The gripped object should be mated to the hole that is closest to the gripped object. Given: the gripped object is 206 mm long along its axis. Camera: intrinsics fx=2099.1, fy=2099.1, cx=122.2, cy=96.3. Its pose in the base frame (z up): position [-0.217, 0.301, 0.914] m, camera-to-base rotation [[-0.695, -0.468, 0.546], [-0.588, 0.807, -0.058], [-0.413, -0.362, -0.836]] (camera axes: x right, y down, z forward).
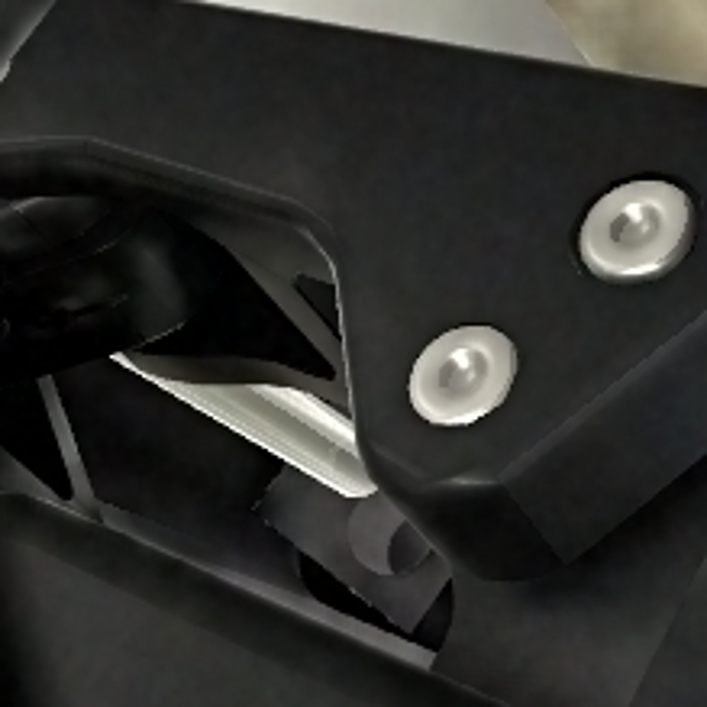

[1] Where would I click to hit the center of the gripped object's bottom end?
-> [358, 465]
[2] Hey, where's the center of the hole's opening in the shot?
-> [391, 529]
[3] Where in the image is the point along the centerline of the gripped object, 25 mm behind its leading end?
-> [304, 431]
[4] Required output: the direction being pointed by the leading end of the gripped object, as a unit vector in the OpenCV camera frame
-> [0.41, 0.35, 0.84]
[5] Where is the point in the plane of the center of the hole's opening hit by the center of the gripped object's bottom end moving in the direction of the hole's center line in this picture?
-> [373, 475]
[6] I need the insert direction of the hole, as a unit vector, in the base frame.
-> [0.00, 0.00, -1.00]
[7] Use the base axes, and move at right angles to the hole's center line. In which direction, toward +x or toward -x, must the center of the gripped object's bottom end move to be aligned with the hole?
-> -x
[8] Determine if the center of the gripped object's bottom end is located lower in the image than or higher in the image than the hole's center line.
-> higher
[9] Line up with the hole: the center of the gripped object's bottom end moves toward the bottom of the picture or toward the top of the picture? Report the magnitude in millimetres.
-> 8.7 mm down
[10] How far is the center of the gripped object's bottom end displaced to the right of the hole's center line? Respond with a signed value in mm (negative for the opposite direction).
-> -2.5
